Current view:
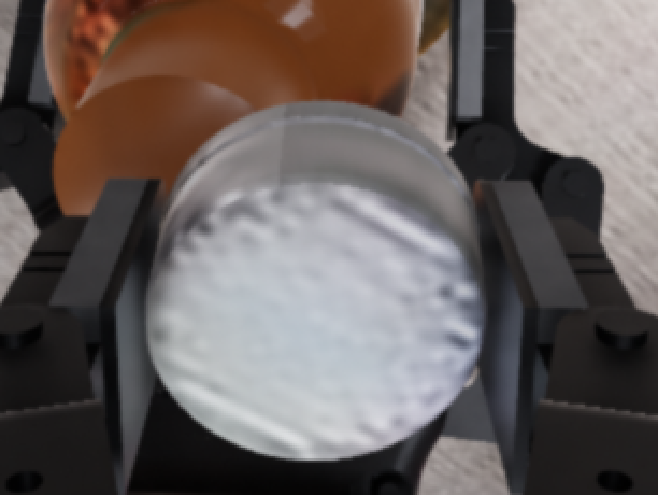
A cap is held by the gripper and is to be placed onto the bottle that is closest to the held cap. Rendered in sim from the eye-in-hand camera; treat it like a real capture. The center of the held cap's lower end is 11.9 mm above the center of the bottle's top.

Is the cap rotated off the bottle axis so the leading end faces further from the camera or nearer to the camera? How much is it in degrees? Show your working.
Leading end at (320, 242)
10 mm back along its center line: (320, 286)
If it were straight, that would be at (313, 289)
The difference has a component of 3.8 px nearer to the camera
At about 6.74 px/mm, that's 3.8 / 6.74 = 0.6 mm
Its rear end leans asin(0.6 / 10) = 3° that way, so its leading end points further from the camera
Answer: Further, 3 degrees
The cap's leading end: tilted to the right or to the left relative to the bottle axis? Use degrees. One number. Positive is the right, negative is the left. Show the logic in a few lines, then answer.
Leading end at (320, 242)
10 mm back along its center line: (320, 286)
If it were straight, that would be at (313, 289)
The difference has a component of 5.7 px to the right
At about 8.23 px/mm, that's 5.7 / 8.23 = 0.7 mm
Its rear end leans asin(0.7 / 10) = 4° that way, so its leading end points to the left
Answer: -4
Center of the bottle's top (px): (175, 186)
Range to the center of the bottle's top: 17.0 cm
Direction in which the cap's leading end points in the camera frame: [-0.03, -0.43, 0.90]
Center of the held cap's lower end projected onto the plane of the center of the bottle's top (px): (327, 193)
